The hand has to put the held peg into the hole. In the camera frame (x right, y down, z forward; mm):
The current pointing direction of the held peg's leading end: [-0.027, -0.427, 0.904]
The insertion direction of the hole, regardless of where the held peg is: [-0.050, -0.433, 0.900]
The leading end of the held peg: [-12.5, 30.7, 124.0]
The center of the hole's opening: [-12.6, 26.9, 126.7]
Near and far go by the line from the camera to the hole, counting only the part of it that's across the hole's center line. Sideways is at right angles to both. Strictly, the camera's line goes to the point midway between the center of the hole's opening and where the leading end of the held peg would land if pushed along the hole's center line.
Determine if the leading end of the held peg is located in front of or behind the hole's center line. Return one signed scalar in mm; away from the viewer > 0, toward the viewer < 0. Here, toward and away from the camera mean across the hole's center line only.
2.3

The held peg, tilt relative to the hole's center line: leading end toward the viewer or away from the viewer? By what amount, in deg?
0°

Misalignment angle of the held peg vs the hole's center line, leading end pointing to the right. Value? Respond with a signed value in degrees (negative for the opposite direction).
1

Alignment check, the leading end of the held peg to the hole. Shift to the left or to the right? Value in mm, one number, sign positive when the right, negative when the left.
-0.1
